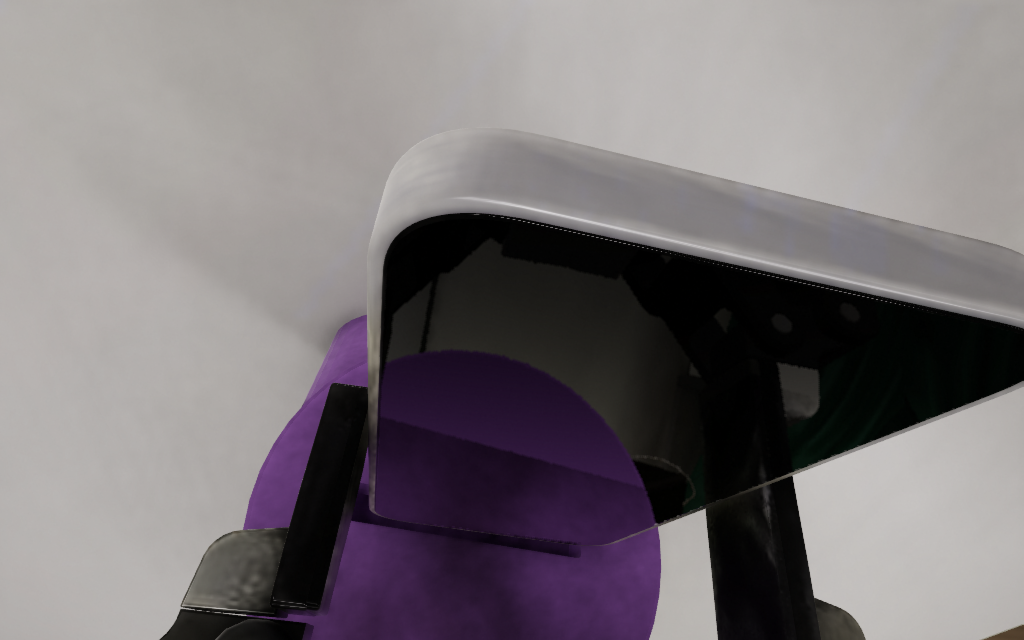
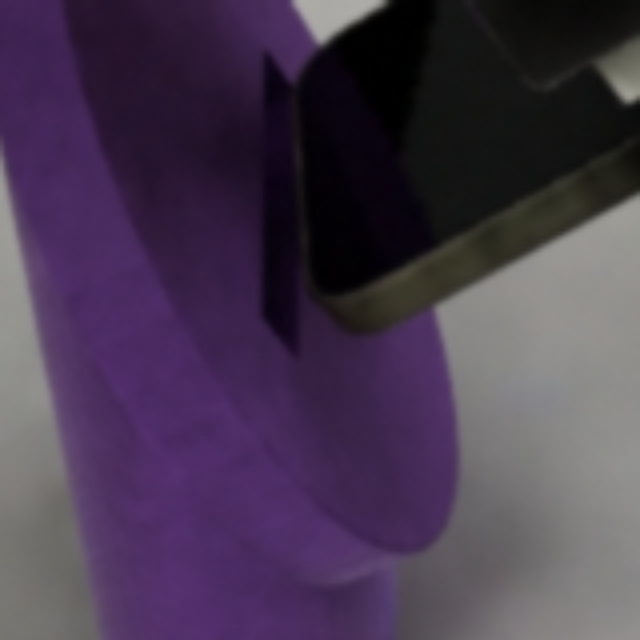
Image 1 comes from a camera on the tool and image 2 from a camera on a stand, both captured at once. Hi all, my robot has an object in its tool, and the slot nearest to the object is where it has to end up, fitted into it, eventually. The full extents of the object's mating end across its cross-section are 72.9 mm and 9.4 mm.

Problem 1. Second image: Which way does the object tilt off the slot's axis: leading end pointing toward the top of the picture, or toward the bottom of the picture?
down

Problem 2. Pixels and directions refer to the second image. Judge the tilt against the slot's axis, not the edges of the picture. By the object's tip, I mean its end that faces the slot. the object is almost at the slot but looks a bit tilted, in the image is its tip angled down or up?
its tip is angled down.

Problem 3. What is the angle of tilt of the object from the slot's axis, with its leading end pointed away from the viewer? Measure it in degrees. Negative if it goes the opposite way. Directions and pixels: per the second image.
1

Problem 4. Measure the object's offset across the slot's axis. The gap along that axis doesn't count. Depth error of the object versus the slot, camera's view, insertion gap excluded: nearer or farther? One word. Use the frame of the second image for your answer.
nearer

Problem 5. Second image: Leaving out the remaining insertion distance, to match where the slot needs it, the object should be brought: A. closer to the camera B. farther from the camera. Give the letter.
B

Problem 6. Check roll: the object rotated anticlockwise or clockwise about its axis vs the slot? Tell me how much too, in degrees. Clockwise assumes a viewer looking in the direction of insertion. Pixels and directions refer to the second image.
1° anticlockwise

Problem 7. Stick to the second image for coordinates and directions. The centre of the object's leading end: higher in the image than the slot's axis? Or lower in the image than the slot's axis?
lower
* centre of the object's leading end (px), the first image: [489, 518]
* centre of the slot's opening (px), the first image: [469, 520]
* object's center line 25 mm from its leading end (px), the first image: [506, 502]
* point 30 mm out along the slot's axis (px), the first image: [490, 494]
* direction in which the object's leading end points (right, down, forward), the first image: [-0.21, 0.48, 0.85]
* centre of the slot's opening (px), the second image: [280, 196]
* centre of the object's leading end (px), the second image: [309, 204]
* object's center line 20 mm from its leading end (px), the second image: [407, 147]
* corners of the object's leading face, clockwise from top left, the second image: [286, 82], [316, 117], [334, 336], [302, 301]
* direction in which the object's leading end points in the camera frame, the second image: [-0.83, 0.42, 0.36]
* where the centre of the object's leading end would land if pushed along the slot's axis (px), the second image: [281, 217]
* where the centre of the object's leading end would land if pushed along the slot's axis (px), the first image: [485, 522]
